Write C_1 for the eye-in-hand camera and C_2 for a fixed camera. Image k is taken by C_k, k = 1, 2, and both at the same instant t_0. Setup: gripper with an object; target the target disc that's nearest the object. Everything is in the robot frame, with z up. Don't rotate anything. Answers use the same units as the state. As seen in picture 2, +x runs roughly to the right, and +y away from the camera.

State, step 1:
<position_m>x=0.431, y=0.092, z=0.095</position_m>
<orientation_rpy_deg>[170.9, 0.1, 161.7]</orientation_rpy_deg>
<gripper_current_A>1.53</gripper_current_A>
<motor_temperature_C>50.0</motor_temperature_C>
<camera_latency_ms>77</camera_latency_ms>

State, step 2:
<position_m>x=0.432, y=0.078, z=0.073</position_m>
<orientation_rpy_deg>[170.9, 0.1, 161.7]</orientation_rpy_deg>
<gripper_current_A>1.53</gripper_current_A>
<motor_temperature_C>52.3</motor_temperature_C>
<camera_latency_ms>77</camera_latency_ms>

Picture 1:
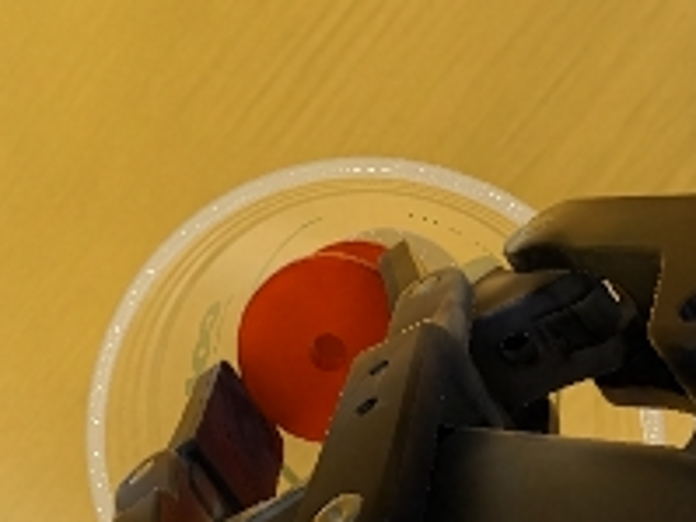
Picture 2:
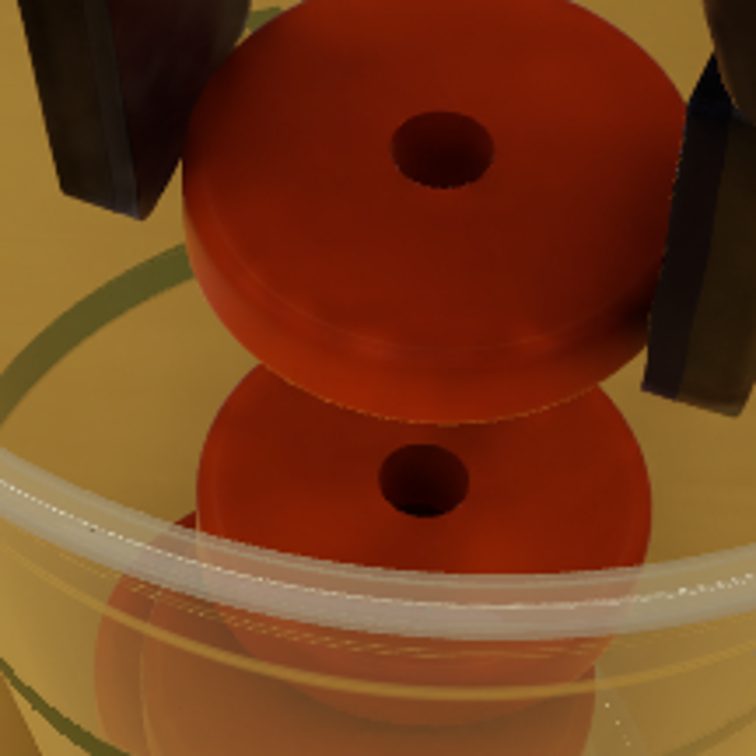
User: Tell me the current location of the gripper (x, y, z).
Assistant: x=0.432, y=0.078, z=0.073

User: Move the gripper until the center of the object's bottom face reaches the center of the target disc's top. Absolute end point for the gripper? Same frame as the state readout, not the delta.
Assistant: x=0.433, y=0.075, z=0.045

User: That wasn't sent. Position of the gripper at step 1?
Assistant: x=0.431, y=0.092, z=0.095

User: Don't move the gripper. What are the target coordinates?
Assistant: x=0.432, y=0.078, z=0.073

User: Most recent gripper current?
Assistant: 1.53 A
